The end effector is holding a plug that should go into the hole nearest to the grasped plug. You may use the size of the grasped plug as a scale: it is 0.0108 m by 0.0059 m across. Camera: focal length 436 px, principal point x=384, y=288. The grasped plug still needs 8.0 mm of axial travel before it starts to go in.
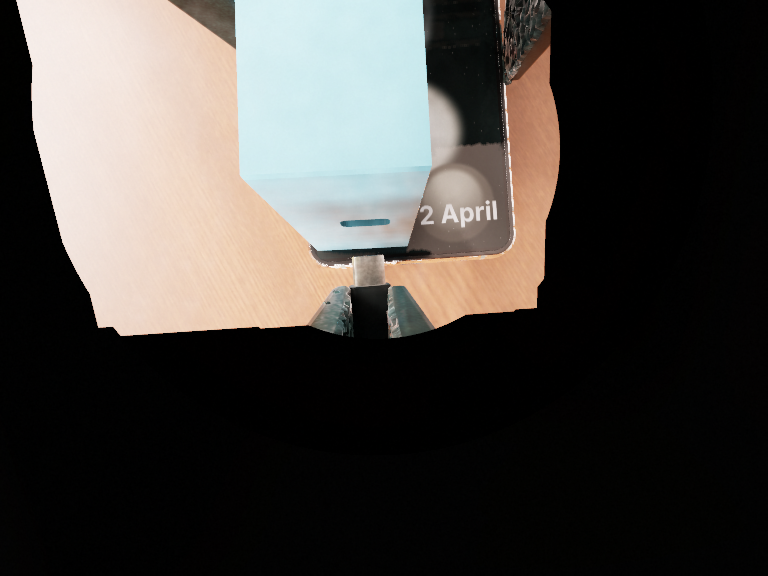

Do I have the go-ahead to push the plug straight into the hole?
Not yet. Swing the plug's tail end 12 degrees closer to the camera, pivoting on its leading end. Twist it 10 degrees counterclockwise, as seen from its tail end. Move the plug 2 mm closer to the camera. Then slide it straight in.

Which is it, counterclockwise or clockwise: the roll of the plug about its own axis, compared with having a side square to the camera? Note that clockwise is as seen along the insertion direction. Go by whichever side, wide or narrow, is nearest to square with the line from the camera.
clockwise
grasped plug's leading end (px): x=367, y=255
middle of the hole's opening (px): x=365, y=223
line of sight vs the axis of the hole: 78 degrees
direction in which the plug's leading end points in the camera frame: [-0.06, -0.99, -0.15]
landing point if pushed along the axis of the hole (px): x=366, y=224
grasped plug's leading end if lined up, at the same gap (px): x=366, y=254
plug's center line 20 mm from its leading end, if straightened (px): x=371, y=334
